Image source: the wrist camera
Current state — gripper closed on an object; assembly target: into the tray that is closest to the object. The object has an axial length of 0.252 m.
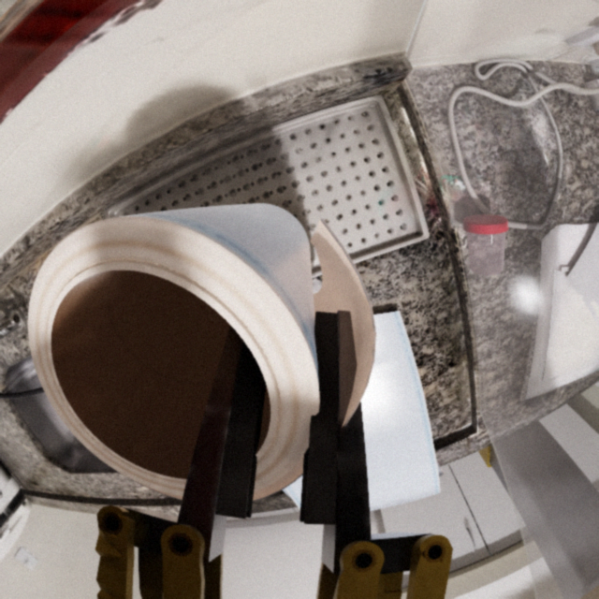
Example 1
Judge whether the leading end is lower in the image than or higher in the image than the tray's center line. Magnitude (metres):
0.0396 m lower
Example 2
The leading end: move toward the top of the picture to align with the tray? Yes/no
Yes
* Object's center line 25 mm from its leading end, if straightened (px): (257, 258)
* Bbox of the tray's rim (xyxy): [107, 99, 423, 330]
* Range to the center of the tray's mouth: 33.9 cm
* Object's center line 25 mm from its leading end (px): (256, 258)
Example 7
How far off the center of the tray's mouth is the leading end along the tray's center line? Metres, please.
Hard to tell when looking along the axis: probably 0.0030 to 0.0380 m. A side view would help.
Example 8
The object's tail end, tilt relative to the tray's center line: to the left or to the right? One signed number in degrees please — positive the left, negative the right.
0.6
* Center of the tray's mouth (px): (254, 216)
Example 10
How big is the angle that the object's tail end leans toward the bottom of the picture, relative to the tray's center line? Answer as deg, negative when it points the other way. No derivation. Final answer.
0.4
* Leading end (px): (260, 254)
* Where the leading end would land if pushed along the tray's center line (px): (262, 251)
